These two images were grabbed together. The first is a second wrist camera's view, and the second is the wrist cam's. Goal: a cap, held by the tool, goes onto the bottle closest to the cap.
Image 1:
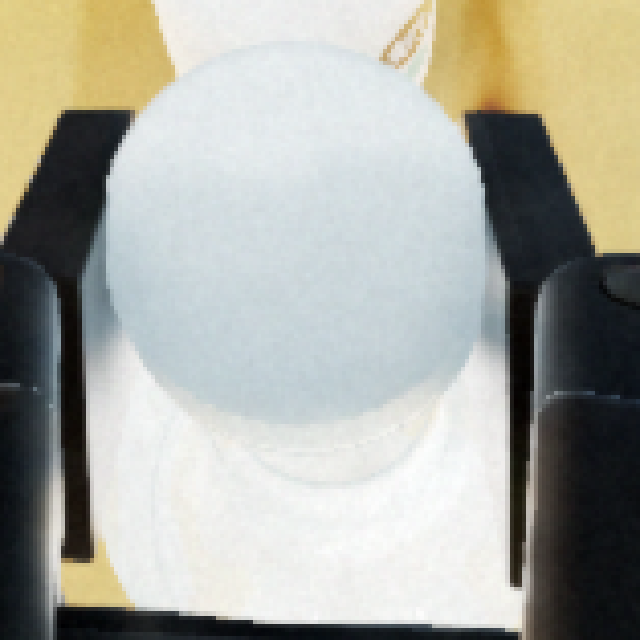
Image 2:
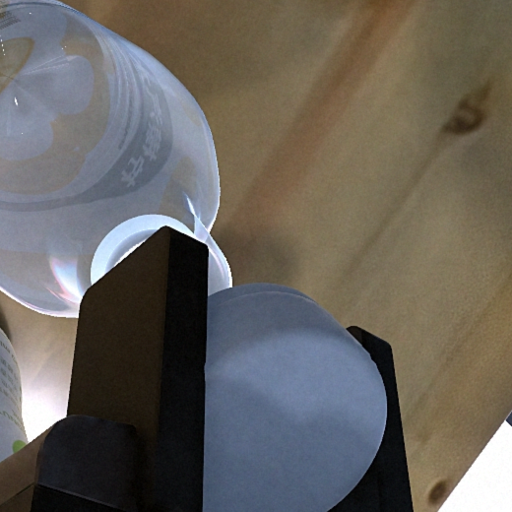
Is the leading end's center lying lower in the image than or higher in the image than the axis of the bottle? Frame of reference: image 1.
higher
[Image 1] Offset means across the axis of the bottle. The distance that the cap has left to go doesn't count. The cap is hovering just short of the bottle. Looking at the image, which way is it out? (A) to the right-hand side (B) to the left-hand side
B
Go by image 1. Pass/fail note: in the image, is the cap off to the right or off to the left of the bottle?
Off to the left
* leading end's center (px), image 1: x=300, y=266
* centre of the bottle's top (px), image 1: x=324, y=368
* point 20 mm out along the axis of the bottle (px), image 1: x=318, y=329
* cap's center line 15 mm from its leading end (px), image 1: x=290, y=218
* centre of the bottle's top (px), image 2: x=166, y=295
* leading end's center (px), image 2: x=243, y=381
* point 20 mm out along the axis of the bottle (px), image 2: x=204, y=347
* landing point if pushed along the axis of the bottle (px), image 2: x=168, y=282
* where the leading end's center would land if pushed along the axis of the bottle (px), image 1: x=314, y=344
